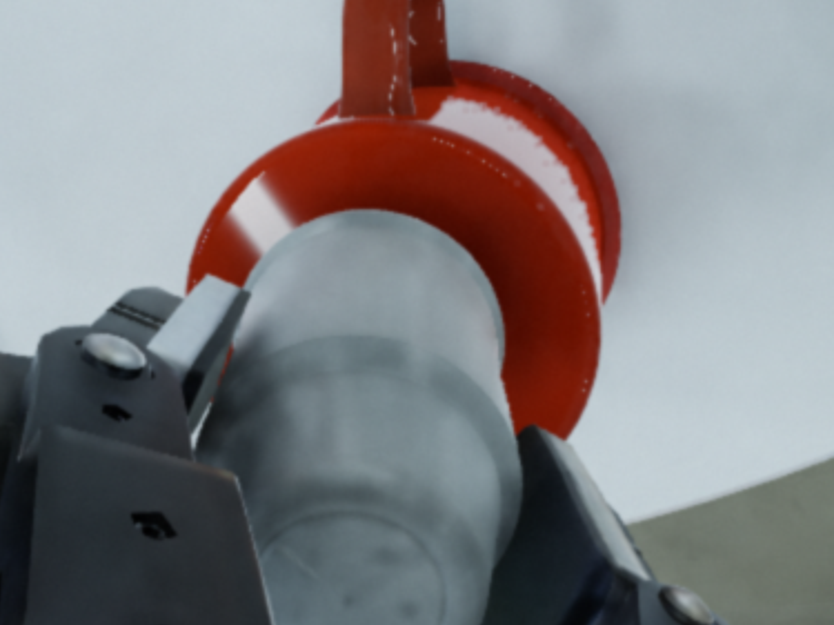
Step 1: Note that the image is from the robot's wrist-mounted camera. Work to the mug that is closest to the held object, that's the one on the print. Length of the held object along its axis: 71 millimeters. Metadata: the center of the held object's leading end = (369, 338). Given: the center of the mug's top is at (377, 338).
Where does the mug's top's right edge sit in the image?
(592, 355)
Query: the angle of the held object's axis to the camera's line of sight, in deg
20
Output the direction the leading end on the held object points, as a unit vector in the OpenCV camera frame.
[0.02, -0.31, 0.95]
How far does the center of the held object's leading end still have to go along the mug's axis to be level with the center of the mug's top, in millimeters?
11.0 mm
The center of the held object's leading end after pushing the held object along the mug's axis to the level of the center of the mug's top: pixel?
(383, 317)
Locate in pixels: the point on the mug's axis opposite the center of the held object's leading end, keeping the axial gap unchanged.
(362, 360)
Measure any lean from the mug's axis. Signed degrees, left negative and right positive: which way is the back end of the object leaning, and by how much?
+12°
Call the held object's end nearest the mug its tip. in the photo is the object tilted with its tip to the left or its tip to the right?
left
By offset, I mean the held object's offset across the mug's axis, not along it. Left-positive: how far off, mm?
-1.2 mm
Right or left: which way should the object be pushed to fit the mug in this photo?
It should be pushed to the left.
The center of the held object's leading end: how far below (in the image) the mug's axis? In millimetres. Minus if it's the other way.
-4.3
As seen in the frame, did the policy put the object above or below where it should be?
Above
